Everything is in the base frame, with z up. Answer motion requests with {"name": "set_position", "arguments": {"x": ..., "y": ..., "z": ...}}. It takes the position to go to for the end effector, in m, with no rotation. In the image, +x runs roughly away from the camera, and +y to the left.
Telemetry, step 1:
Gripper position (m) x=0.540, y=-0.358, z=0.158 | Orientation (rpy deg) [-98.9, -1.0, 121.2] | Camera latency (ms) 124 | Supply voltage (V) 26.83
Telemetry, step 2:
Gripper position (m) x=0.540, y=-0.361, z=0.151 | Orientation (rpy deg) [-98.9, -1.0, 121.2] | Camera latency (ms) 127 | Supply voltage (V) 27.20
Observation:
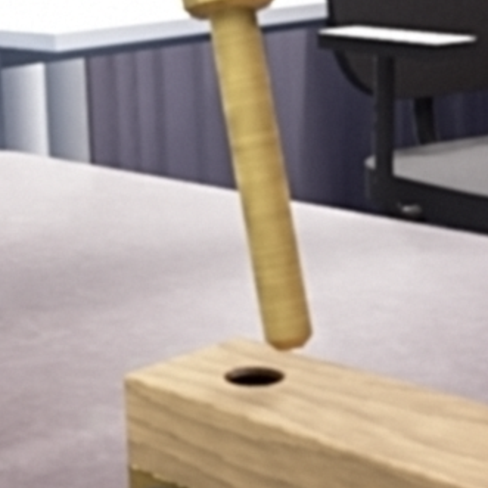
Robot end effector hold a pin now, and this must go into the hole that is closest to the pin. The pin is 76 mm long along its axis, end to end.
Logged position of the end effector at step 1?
x=0.540, y=-0.358, z=0.158
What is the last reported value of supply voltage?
27.20 V
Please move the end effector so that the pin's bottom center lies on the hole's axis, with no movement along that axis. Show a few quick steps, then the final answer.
Now at x=0.540, y=-0.361, z=0.151
Move by x=0.007, y=0.005, z=0.000
x: 0.540 + 0.007 = 0.547
y: -0.361 + 0.005 = -0.356
z: 0.151 + 0.000 = 0.151
Answer: {"name": "set_position", "arguments": {"x": 0.547, "y": -0.356, "z": 0.151}}
